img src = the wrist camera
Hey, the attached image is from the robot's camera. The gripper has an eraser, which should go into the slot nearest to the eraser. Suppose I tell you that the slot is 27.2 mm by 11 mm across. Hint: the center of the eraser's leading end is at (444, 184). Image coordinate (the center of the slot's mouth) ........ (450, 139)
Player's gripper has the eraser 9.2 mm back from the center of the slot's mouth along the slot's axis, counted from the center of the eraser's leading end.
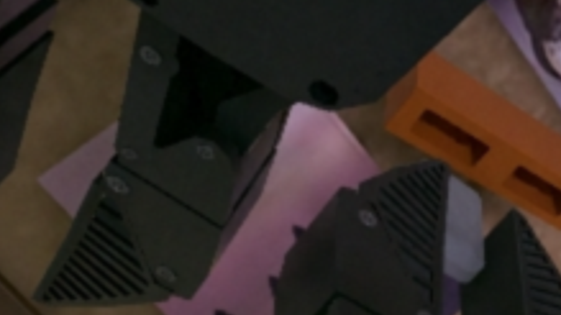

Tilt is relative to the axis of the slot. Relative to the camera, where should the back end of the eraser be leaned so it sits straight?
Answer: Away from the camera
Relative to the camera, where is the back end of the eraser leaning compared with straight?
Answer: Toward the camera
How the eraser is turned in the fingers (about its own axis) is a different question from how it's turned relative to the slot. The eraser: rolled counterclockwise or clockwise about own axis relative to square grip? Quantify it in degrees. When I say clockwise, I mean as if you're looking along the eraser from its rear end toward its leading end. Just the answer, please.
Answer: clockwise, 1°
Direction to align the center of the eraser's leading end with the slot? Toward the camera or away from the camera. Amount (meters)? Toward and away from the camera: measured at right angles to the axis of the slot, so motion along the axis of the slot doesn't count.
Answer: toward, 0.0121 m
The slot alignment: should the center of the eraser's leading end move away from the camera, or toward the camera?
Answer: toward
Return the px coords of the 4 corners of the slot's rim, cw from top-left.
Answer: (426, 107), (491, 147), (472, 168), (407, 130)
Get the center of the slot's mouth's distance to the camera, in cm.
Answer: 23.9 cm
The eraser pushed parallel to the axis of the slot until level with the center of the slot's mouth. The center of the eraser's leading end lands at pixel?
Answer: (443, 168)
